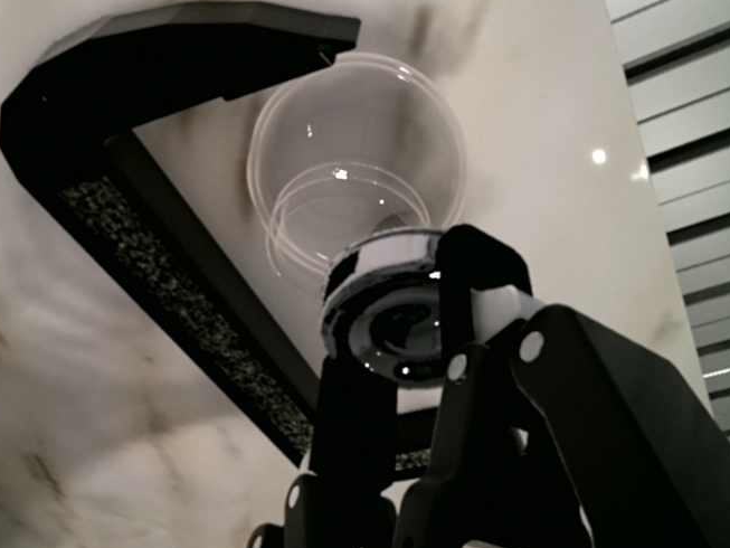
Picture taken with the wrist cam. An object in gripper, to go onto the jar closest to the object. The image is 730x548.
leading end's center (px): x=416, y=297
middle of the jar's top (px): x=347, y=258
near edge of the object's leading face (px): x=426, y=225
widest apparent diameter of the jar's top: 163 px
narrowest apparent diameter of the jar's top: 122 px
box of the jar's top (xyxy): [266, 190, 428, 315]
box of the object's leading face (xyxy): [321, 225, 512, 355]
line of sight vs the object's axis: 48°
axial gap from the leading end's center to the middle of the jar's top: 15 mm
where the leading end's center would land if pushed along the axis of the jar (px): x=416, y=263
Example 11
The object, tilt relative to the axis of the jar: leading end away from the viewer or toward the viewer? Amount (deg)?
toward, 4°
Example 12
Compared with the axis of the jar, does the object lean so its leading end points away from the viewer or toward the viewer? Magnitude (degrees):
toward, 4°
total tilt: 4°
